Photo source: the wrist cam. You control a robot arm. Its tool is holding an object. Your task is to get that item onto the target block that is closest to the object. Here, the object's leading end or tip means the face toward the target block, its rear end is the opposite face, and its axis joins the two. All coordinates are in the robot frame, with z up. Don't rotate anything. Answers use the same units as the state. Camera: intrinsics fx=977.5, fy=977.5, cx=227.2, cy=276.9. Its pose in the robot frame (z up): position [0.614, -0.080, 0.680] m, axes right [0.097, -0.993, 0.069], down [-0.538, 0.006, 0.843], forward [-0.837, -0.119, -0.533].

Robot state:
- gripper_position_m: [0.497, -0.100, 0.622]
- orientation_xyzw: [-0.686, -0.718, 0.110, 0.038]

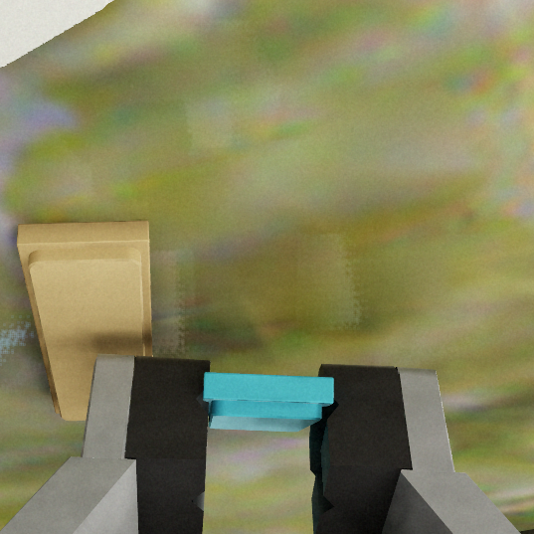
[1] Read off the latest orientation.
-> [-0.686, -0.718, 0.110, 0.038]
